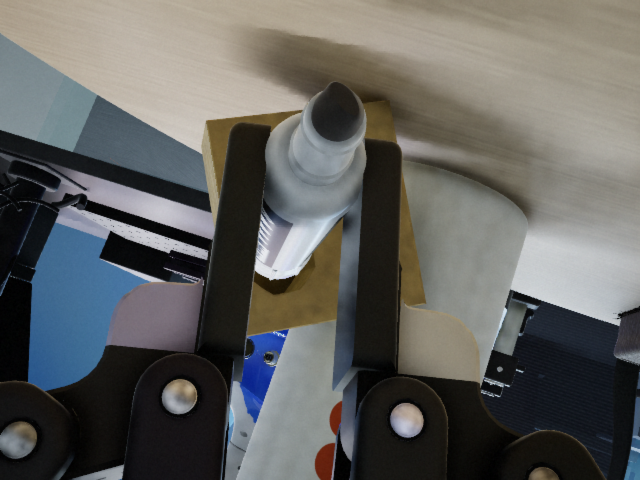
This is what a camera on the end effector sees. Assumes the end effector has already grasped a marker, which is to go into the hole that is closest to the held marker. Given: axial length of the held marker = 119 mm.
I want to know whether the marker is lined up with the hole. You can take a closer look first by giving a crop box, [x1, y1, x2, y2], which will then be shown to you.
[150, 170, 370, 390]
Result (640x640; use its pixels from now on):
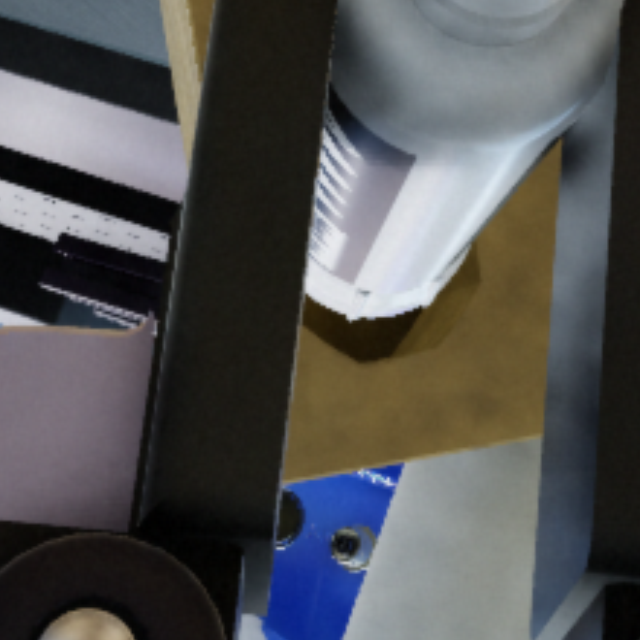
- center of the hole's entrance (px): (380, 260)
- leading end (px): (370, 221)
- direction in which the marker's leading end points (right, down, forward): [-0.13, 0.15, 0.98]
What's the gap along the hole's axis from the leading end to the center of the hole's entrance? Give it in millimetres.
Hard to tell when looking along the axis: about 32 to 57 mm. A look from the side would help.
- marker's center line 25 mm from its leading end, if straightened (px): (415, 193)
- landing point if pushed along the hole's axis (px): (323, 250)
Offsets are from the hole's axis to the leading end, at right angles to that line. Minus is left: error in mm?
-6.6 mm
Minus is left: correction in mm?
6.6 mm
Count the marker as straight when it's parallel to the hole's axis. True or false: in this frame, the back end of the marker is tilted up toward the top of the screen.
True
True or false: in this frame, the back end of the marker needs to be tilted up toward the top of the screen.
False
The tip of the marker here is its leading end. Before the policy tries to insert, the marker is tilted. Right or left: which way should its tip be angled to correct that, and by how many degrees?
Left, 5 degrees
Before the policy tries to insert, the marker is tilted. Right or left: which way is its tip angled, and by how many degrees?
Right, 5 degrees
